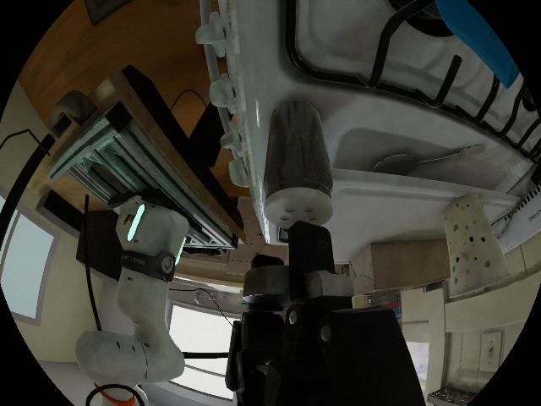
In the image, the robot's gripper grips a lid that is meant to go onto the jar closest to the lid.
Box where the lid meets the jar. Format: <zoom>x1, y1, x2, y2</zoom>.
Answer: <zoom>210, 140, 380, 310</zoom>
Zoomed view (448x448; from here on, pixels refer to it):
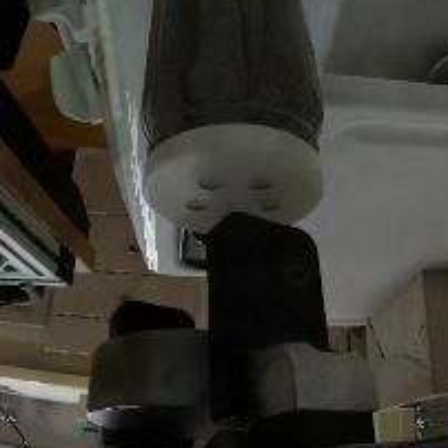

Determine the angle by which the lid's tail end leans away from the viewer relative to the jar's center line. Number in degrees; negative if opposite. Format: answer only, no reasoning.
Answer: -6

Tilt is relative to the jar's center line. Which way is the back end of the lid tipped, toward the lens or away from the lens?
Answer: Toward the lens

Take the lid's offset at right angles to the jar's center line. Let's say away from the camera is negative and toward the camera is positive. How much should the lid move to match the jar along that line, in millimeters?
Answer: +12.5 mm

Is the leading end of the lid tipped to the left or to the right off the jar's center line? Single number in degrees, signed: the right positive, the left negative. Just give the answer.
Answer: -1

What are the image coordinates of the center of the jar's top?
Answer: (233, 200)

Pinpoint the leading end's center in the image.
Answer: (196, 362)

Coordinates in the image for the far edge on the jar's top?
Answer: (230, 237)

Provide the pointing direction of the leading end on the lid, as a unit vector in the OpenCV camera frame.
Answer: [0.06, -0.78, 0.62]

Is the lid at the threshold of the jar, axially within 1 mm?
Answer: No

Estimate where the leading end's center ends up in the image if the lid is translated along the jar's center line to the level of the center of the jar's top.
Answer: (201, 225)
